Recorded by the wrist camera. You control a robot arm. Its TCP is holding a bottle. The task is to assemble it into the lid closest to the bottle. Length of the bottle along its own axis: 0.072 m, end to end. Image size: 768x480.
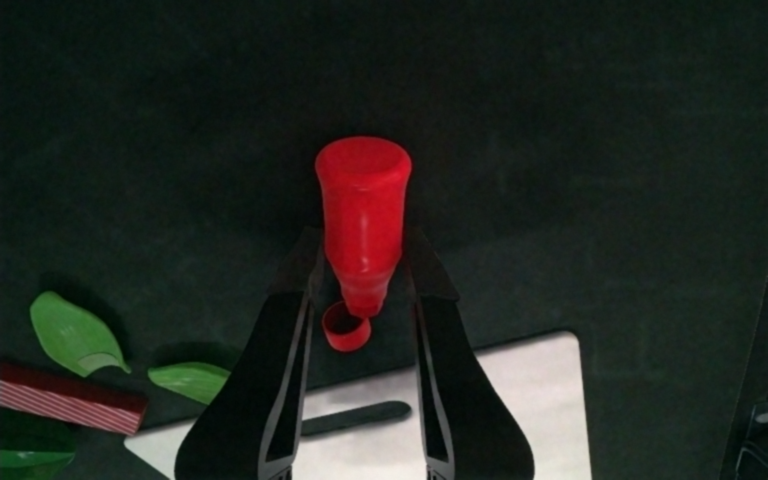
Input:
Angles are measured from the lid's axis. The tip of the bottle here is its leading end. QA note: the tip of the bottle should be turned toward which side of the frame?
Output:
Right
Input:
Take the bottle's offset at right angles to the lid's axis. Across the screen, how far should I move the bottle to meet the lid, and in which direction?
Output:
10 mm to the left
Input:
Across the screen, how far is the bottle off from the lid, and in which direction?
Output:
10 mm to the right
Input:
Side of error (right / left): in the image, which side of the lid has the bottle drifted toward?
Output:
Right
